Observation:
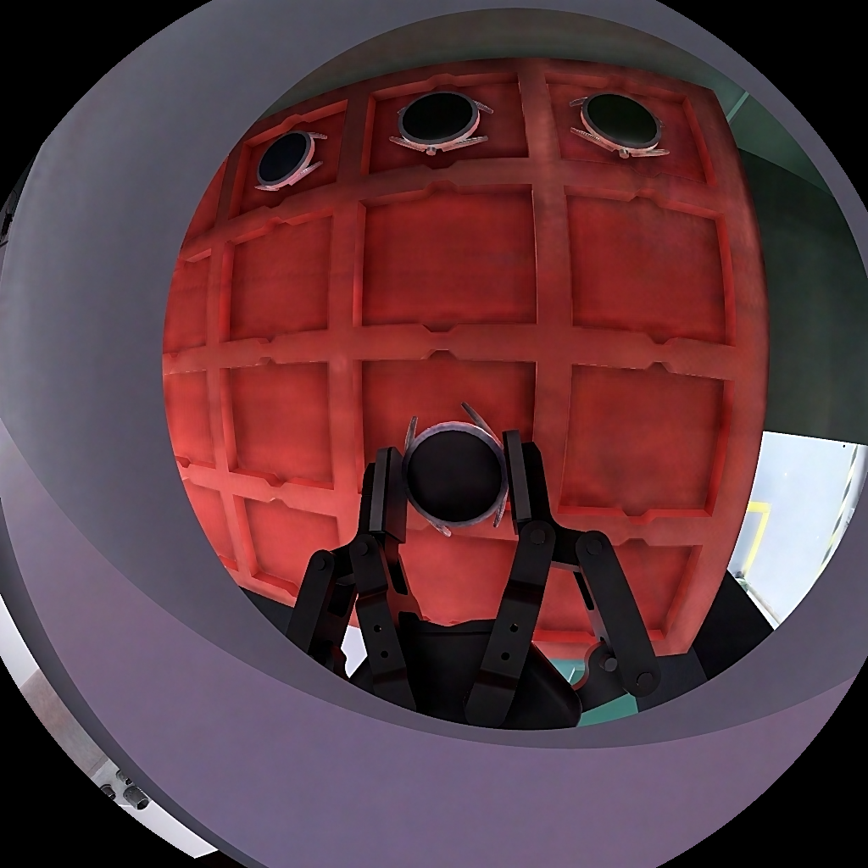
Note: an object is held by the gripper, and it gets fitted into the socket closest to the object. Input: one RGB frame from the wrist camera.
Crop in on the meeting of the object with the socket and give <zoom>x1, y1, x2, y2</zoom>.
<zoom>290, 300, 690, 700</zoom>
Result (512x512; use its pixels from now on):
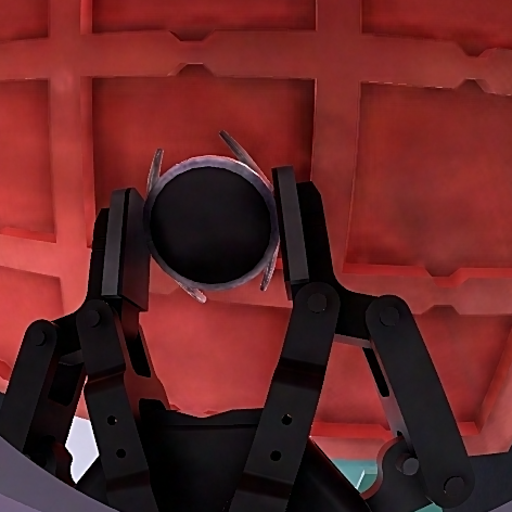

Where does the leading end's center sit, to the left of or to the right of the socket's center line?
Right

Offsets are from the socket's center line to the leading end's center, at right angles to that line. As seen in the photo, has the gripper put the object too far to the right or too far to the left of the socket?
It has put it too far to the right.

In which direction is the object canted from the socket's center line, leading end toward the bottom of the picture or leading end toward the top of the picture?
Down

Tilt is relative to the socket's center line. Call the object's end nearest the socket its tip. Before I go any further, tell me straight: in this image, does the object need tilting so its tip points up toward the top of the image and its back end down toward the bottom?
Yes

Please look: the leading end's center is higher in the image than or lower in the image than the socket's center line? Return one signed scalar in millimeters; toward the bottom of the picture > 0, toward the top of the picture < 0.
13.7

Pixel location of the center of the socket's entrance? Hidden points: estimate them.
(190, 171)

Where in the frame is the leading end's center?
(213, 219)

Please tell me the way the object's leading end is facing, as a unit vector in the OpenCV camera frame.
[0.20, -0.14, 0.97]

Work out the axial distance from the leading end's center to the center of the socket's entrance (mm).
13.8 mm

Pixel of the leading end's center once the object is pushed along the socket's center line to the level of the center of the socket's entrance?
(220, 208)

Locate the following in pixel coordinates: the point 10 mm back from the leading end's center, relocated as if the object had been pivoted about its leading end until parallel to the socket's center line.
(208, 228)
